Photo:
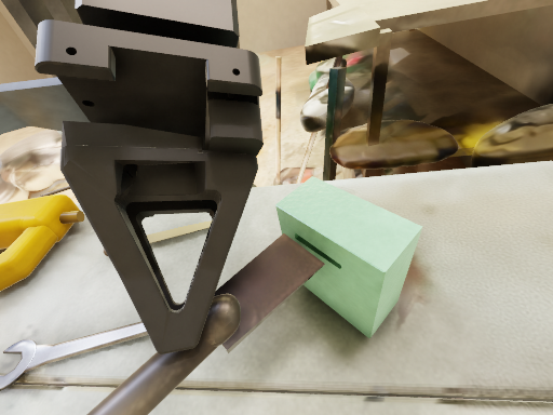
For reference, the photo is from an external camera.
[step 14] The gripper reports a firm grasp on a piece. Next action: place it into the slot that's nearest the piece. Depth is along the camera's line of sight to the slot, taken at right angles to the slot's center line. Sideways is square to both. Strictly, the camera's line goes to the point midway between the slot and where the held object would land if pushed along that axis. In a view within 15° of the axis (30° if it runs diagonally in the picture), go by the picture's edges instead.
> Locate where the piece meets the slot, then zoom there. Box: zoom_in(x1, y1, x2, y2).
zoom_in(110, 155, 370, 415)
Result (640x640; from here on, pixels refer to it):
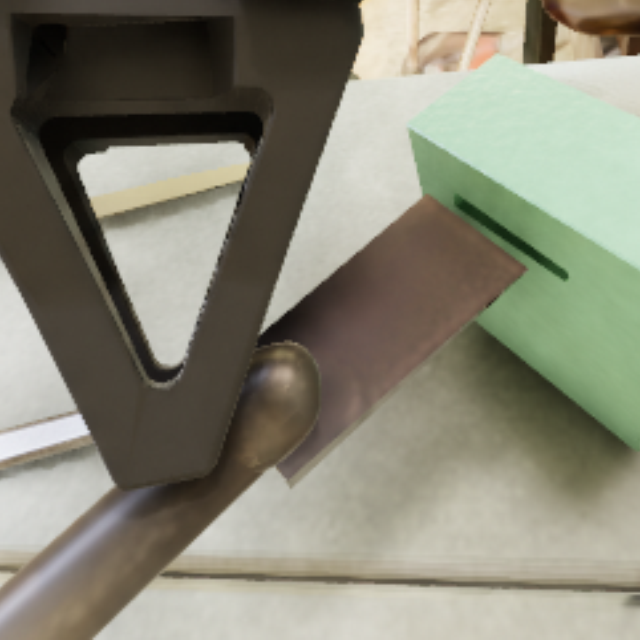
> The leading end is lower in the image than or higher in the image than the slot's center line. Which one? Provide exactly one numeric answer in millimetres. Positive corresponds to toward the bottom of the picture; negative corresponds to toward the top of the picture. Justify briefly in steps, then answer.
Leading end at (474, 229), slot at (507, 234)
Gap along the axis ≈ 5.6 mm
Pushed straight in, it lands at (491, 213)
Its miss has a component of 26.1 px toward the top of the picture
Scale that way ≈ 4.58 px/mm
Offset = 26.1 / 4.58 = 5.7 mm
Answer: -5.7
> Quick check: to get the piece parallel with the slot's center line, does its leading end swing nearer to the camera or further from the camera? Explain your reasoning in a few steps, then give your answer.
If it were straight, the piece would be seen about 66° from end-on
It's seen about 70° from end-on
Its rear end leans 70 - 66 = 4° further from the camera, so its leading end points nearer to the camera
Answer: further
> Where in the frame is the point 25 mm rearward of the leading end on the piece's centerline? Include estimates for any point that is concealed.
(390, 306)
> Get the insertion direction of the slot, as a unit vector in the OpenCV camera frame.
[0.72, -0.56, 0.42]
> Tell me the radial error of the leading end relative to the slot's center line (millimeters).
5.9
